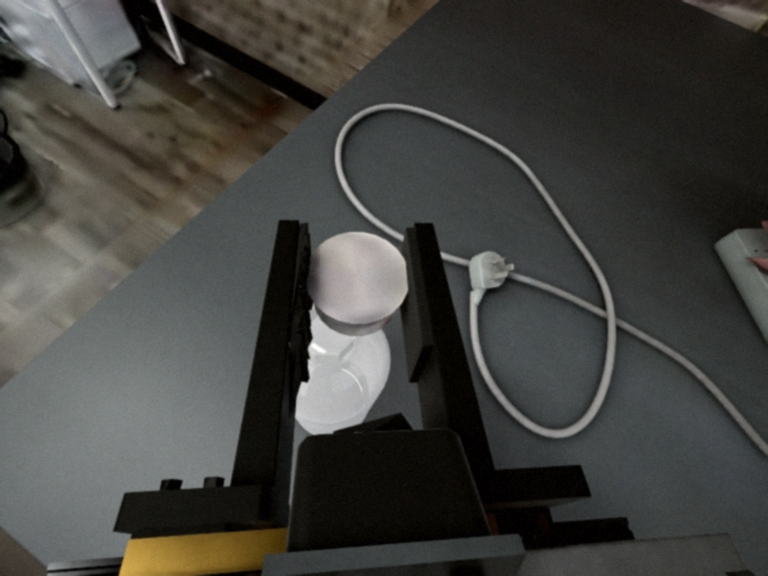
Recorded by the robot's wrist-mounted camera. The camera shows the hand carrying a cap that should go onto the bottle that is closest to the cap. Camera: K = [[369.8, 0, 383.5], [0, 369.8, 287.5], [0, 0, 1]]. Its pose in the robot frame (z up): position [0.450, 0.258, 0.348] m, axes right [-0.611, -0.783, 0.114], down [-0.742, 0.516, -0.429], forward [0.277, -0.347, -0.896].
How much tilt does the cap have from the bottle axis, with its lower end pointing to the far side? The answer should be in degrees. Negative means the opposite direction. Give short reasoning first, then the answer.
Lower end at [356, 296]
10 mm back along its center line: [357, 284]
If it were straight, that would be at [357, 284]
The difference has a component of 0.3 px to the far side
At about 2.59 px/mm, that's 0.3 / 2.59 = 0.1 mm
Its top leans asin(0.1 / 10) = 1° that way, so its lower end points to the near side
Answer: -1
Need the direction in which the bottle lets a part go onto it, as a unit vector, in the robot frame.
[0.00, 0.00, -1.00]
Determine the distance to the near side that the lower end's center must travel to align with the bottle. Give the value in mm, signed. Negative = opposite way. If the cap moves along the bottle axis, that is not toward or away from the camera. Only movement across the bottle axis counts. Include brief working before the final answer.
Lower end at [356, 296], bottle at [327, 327]
Gap along the axis ≈ 32.1 mm
Pushed straight on, it lands at [352, 325]
Its miss has a component of 2.6 px to the far side
Scale that way ≈ 2.12 px/mm
Offset = 2.6 / 2.12 = 1.2 mm
Answer: 1.2
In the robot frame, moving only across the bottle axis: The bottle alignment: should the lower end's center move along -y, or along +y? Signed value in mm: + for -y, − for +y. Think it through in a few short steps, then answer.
Move right ≈ -11.4 mm, along [-0.59, -0.81, 0.00]
Move to the far side ≈ -1.2 mm, along [0.81, -0.59, 0.00]
y: -11.4 × -0.81 + -1.2 × -0.59 = 9.9 mm
Answer: -9.9
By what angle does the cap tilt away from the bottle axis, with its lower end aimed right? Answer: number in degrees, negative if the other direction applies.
0
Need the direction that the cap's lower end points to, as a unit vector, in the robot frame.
[-0.01, 0.00, -1.00]
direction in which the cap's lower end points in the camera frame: [-0.11, 0.44, 0.89]
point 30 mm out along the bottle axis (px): [325, 300]
